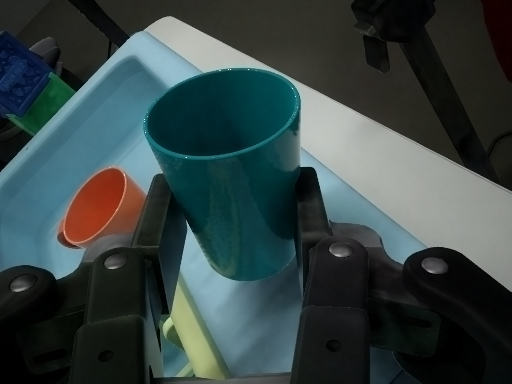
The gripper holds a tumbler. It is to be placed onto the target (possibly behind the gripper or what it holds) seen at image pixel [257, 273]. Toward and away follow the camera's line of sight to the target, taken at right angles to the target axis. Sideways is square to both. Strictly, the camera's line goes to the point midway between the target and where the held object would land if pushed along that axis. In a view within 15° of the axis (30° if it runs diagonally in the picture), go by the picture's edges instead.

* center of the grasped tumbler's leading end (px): (251, 244)
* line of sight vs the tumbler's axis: 42.2 degrees
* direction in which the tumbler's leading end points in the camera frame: [0.14, 0.73, 0.67]
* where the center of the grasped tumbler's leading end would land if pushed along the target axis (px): (276, 264)

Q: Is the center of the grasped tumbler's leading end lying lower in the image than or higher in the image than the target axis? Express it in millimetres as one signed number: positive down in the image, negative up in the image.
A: -6.5

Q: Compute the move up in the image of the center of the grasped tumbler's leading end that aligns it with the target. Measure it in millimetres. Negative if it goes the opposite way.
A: -6.5

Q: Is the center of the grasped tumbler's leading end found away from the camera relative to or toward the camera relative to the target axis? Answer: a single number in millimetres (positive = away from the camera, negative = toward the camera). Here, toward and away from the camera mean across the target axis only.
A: -4.4

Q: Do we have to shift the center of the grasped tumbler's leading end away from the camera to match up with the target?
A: yes

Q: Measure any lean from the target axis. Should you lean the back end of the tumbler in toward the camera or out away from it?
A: away

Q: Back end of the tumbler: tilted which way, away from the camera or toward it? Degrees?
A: Toward the camera, 13.0°
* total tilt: 27.1 degrees
